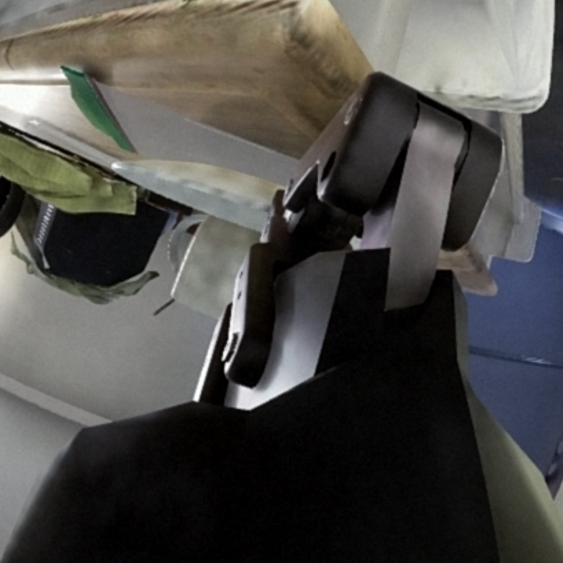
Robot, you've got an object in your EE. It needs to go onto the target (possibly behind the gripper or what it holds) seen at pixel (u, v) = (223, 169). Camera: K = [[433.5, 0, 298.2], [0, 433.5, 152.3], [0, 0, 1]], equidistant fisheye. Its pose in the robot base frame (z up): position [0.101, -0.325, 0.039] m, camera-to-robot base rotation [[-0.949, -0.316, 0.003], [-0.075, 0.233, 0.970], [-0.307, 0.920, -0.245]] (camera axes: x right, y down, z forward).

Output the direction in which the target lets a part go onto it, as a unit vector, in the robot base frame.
[0.00, 0.00, -1.00]

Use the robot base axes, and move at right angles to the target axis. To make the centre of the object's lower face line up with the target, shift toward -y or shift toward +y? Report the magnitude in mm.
Can't tell exactly from this view: probably between 14 mm -y and 1 mm +y. A closer look or another angle would help.

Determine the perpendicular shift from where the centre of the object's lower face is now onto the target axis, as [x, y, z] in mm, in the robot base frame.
[27.0, -8.4, 0.0]

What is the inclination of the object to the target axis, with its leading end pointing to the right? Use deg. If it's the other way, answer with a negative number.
-0.5

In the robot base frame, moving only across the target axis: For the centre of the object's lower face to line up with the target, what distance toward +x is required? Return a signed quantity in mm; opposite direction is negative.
27

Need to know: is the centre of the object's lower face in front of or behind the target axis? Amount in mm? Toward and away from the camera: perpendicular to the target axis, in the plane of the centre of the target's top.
Unclear from this view: somewhere between 10 mm in front and 10 mm behind. A closer look or another angle would help.
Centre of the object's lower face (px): [266, 194]
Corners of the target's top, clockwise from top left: [36, 58], [440, 215], [318, 222], [106, 142]
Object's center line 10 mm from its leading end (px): [261, 210]
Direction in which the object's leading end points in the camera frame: [0.30, -0.92, 0.24]
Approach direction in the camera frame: [0.31, -0.92, 0.24]
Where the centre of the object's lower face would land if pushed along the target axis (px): [268, 187]
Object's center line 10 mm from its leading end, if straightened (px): [260, 210]
